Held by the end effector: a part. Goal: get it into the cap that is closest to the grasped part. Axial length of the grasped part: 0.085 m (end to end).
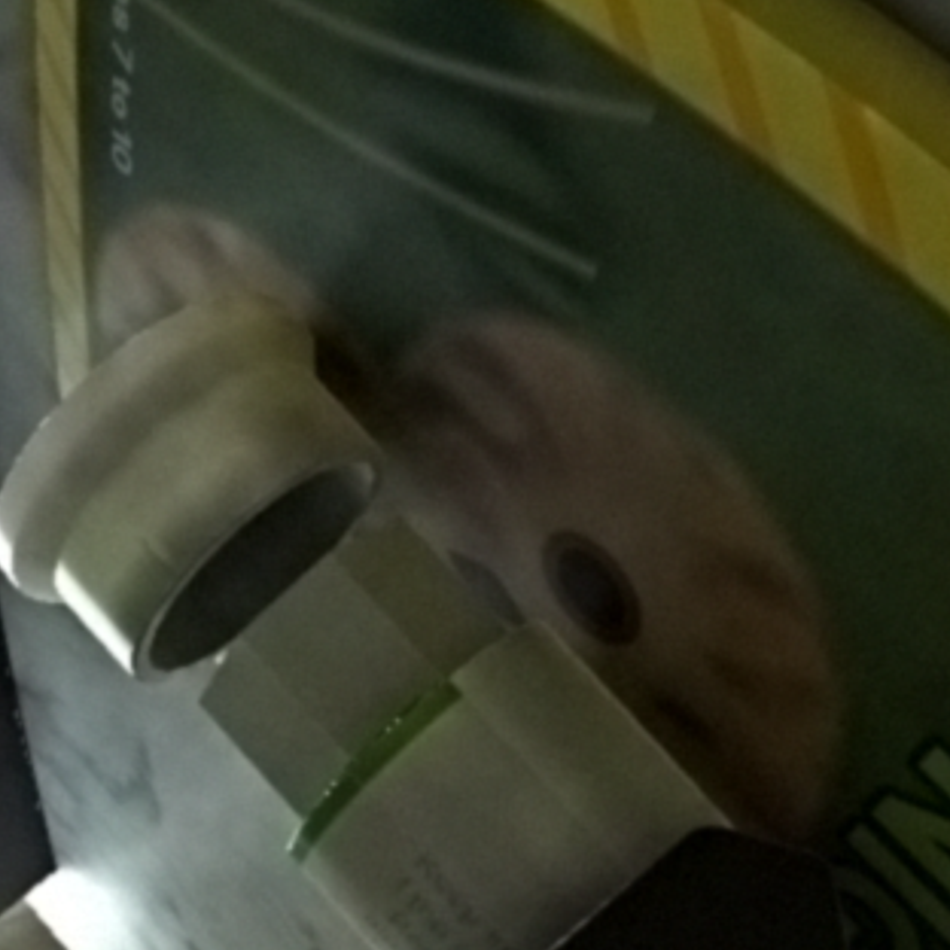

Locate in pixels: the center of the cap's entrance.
[262, 568]
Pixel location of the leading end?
[307, 617]
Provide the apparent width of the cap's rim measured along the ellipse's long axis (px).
296 px
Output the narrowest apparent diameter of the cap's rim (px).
82 px
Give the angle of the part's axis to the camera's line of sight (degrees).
76 deg
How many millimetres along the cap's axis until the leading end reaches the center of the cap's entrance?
6.4 mm
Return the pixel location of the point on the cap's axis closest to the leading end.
[310, 621]
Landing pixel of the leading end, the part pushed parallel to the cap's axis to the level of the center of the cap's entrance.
[258, 564]
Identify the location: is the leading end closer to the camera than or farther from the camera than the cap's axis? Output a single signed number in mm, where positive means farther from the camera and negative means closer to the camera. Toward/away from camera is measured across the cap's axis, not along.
-1.7
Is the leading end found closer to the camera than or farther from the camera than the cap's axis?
Closer
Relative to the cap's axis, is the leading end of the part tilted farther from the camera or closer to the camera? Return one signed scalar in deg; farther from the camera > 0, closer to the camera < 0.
1
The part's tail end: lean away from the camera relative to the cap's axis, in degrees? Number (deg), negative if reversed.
-1
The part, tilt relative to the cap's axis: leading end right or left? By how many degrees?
0 deg
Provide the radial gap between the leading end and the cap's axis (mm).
1.7 mm
